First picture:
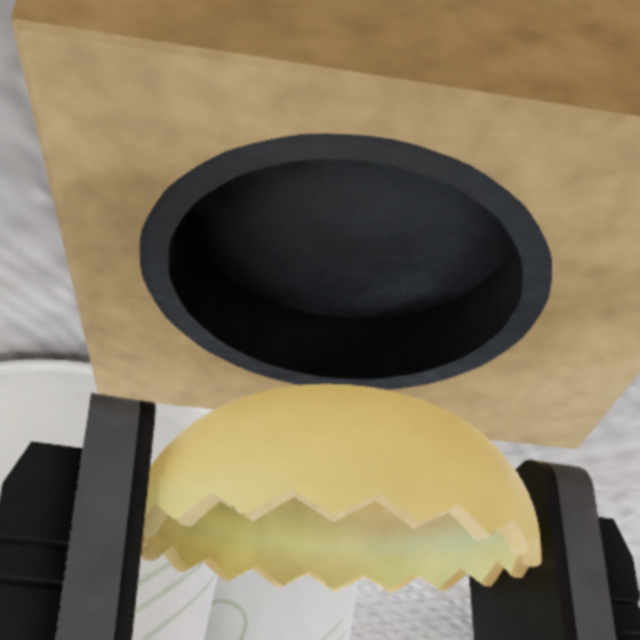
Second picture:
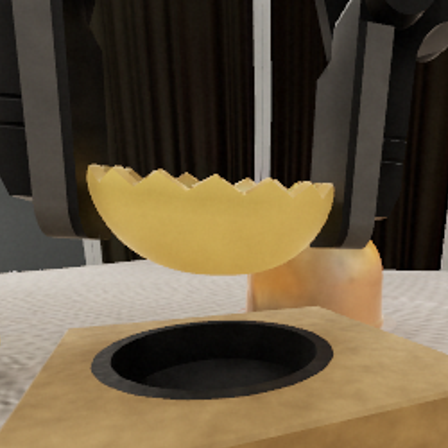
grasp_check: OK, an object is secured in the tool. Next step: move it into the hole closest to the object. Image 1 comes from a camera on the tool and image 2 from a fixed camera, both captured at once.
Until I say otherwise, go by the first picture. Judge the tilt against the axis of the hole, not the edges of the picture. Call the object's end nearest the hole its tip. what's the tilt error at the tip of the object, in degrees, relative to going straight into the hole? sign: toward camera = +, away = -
+9°

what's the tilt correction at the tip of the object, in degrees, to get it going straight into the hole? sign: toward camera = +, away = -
-9°

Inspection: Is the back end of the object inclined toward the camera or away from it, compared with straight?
The back end is inclined 9° away from the camera.

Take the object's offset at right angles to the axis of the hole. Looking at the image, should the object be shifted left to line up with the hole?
Yes
